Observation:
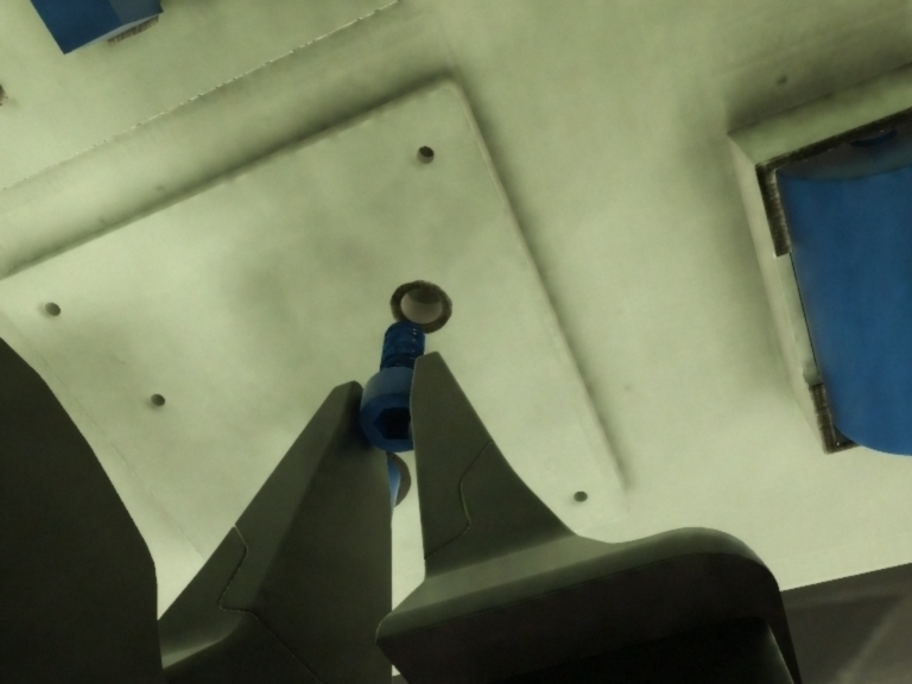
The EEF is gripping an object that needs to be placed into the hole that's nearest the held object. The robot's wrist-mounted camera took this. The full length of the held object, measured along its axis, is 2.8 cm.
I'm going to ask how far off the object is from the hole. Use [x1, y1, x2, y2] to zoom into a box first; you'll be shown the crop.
[330, 260, 530, 460]
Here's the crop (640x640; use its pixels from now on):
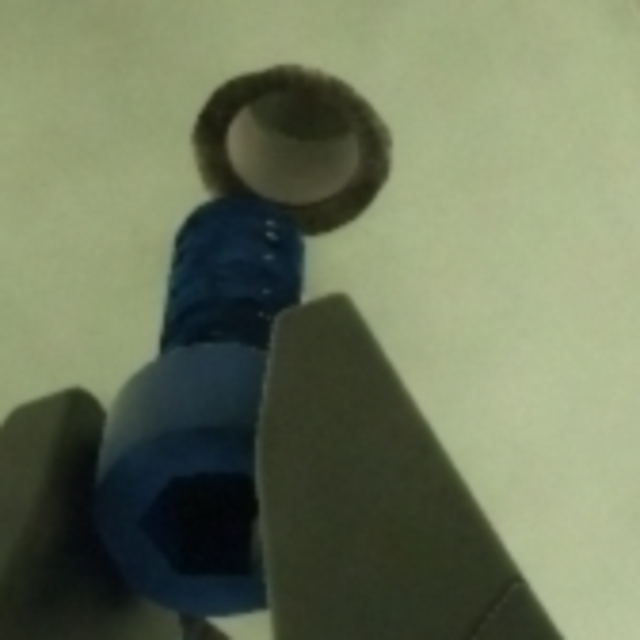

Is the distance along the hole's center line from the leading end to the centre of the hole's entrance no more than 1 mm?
no

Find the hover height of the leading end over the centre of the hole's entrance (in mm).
13.0

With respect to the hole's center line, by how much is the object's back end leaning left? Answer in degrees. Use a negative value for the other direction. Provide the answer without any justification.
-4

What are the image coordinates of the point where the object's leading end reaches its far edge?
[226, 301]

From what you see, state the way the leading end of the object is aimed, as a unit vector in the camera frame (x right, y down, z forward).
[-0.01, -0.51, 0.86]

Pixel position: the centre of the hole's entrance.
[292, 151]

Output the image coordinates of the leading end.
[239, 247]

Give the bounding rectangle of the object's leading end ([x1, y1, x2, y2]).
[174, 190, 304, 302]

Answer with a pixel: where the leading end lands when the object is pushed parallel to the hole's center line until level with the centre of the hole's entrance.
[265, 147]

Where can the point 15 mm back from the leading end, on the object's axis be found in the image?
[226, 385]

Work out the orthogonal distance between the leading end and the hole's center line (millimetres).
1.8
